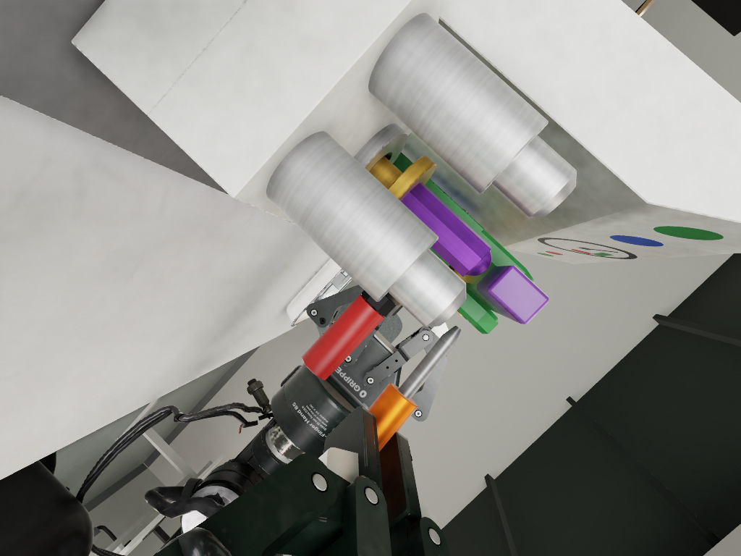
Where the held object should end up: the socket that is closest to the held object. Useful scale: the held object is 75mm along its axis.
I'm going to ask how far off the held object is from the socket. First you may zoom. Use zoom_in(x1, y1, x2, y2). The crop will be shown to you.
zoom_in(390, 280, 510, 400)
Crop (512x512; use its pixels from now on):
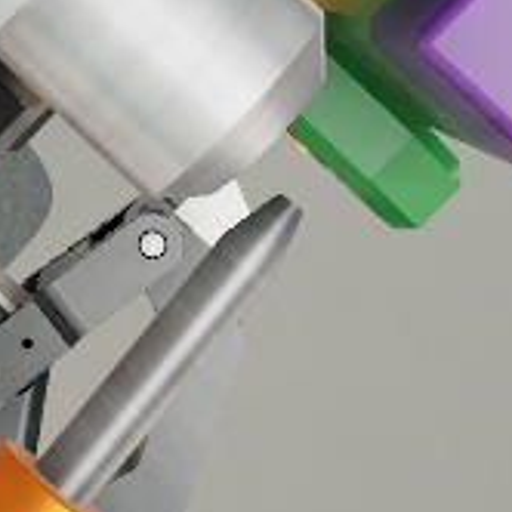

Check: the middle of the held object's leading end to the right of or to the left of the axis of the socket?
right

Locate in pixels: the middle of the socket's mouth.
(295, 137)

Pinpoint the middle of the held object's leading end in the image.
(291, 202)

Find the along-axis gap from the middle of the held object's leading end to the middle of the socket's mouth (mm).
4.4 mm

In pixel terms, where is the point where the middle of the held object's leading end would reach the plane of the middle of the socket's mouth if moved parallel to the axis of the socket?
(325, 167)
